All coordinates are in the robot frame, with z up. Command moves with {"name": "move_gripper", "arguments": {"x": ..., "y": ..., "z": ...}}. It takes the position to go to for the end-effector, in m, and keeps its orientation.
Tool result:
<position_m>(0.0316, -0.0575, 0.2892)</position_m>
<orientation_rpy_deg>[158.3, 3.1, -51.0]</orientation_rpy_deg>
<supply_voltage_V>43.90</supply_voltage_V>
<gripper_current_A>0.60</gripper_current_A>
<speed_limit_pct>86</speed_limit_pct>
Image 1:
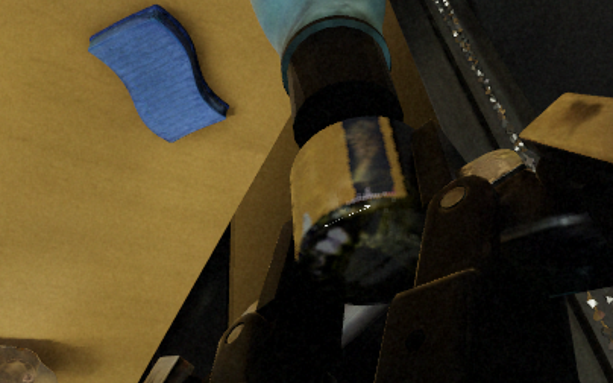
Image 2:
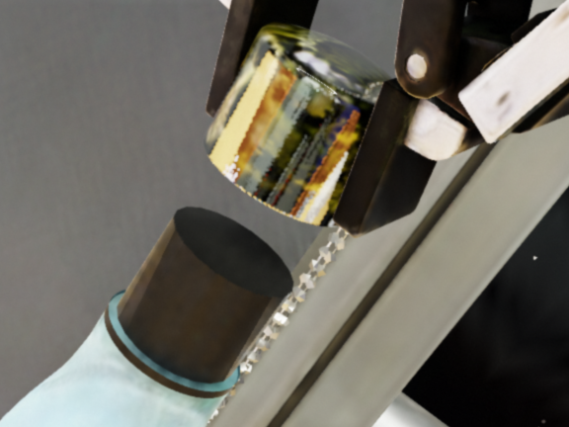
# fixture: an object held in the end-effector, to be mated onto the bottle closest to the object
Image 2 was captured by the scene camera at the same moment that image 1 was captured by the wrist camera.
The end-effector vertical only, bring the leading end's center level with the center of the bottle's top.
{"name": "move_gripper", "arguments": {"x": 0.0316, "y": -0.0575, "z": 0.2683}}
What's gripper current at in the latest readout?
0.60 A
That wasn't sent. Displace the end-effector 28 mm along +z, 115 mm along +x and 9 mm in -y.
{"name": "move_gripper", "arguments": {"x": 0.1466, "y": -0.0665, "z": 0.3172}}
